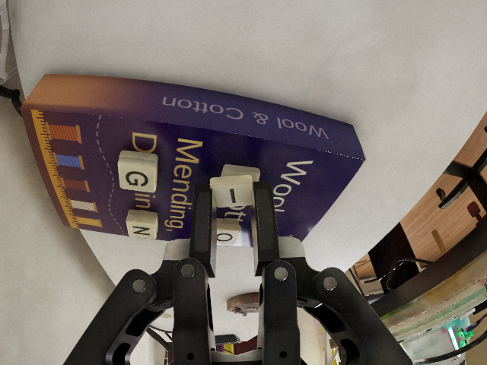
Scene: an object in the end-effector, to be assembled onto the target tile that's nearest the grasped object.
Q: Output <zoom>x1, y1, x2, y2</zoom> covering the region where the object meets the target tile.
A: <zoom>190, 120, 290, 220</zoom>
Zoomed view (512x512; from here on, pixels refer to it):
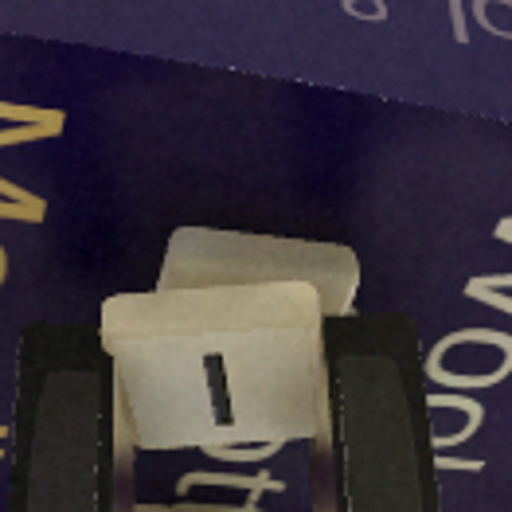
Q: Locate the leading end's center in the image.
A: [218, 352]
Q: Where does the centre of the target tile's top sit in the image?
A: [248, 331]
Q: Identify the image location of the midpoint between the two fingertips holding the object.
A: [223, 387]
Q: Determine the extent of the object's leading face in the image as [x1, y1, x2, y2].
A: [98, 277, 325, 418]
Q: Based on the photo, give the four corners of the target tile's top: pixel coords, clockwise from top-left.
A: [174, 253], [366, 275], [314, 399], [139, 383]
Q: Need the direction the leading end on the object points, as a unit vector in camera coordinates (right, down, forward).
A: [-0.04, -0.77, 0.63]
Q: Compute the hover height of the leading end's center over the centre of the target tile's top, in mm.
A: 8.9
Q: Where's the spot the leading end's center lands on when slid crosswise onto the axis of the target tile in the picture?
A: [256, 398]
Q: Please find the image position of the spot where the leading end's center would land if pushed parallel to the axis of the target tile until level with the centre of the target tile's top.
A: [212, 284]
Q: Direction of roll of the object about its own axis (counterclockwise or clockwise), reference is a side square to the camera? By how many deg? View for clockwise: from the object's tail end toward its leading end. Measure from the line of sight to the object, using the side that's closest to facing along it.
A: 6° counterclockwise
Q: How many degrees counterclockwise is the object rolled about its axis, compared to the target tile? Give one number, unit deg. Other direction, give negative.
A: 19
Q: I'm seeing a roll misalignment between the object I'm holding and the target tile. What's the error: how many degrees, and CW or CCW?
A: 19° CCW
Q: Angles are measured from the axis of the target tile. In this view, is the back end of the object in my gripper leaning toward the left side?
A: Yes
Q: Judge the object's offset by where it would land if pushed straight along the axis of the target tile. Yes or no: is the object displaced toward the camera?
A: Yes
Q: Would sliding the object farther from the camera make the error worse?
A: No
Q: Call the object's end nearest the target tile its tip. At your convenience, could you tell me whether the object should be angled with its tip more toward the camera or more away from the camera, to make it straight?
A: Away
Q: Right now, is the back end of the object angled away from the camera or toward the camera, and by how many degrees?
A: Away from the camera, 4 degrees
